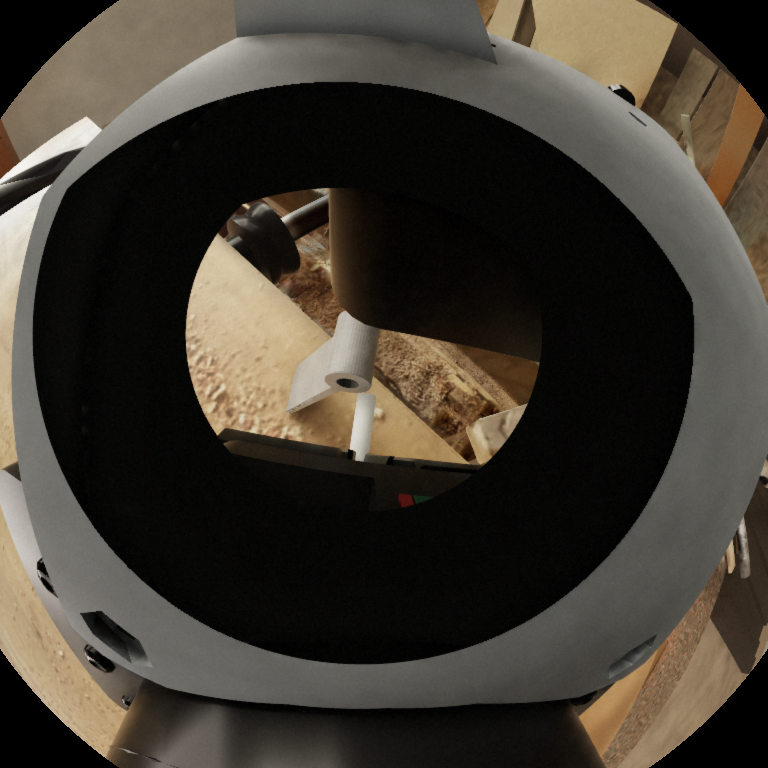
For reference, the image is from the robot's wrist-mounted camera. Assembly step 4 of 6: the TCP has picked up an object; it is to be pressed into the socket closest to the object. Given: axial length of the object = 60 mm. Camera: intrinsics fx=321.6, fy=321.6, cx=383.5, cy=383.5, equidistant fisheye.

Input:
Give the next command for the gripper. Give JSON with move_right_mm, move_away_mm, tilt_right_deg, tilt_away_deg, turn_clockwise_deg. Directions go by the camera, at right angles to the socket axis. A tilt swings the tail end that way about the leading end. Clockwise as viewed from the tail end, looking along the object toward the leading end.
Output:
{"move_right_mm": -8.6, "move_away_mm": -3.7, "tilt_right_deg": -1, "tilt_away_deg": -5, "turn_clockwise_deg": 0}
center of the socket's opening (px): (347, 383)
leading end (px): (366, 395)
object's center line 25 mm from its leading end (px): (358, 455)
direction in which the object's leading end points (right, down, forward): [0.12, -0.94, 0.33]
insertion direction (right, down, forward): [0.12, -0.90, 0.41]
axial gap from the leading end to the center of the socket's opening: 2 mm
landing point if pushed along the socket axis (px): (367, 390)
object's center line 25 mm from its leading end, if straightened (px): (357, 455)
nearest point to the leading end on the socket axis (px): (346, 389)
